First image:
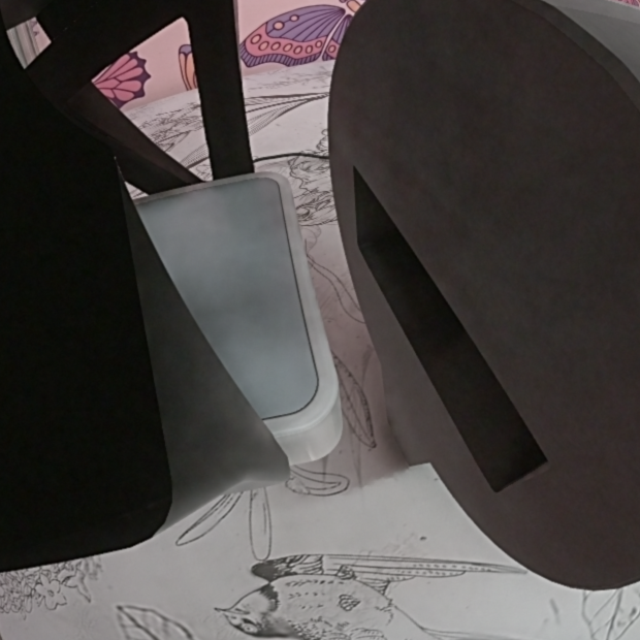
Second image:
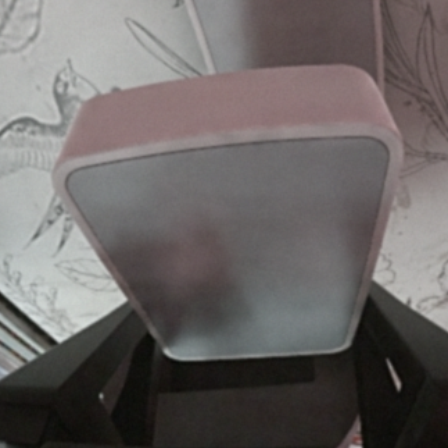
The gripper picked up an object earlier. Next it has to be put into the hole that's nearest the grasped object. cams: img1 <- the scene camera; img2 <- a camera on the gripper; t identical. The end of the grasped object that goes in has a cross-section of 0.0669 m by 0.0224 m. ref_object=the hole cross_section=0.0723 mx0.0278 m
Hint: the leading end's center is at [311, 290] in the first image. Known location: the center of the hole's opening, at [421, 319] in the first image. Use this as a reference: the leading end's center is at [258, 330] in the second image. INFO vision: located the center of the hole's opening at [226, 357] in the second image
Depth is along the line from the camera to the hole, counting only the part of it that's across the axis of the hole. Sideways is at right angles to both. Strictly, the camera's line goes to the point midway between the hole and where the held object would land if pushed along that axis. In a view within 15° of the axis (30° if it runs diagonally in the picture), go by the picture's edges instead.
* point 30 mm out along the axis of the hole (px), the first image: [273, 371]
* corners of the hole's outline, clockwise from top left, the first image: [353, 163], [552, 467], [493, 494], [357, 247]
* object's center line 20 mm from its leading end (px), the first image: [221, 307]
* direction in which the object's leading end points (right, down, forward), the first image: [0.96, -0.18, 0.22]
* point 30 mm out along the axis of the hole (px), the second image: [205, 324]
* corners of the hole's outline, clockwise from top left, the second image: [149, 336], [309, 319], [315, 381], [144, 394]
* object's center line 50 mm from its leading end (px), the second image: [244, 253]
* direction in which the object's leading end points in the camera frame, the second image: [0.17, 0.44, 0.88]
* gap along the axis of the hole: 17.6 mm
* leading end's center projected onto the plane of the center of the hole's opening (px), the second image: [265, 350]
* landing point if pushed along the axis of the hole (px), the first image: [386, 266]
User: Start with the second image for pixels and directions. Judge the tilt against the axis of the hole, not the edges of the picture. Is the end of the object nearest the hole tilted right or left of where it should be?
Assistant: left
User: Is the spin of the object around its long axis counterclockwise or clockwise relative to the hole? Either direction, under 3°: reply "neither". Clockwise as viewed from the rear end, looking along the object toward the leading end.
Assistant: neither
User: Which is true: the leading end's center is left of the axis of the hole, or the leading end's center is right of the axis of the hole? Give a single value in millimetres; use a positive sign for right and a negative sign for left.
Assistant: 16.1
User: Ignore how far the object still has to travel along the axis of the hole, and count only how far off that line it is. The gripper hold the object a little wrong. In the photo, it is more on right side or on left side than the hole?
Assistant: Right side
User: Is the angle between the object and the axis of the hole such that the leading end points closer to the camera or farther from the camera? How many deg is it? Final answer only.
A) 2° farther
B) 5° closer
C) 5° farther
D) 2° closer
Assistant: C
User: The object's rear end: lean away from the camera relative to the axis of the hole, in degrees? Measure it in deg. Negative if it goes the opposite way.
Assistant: -5
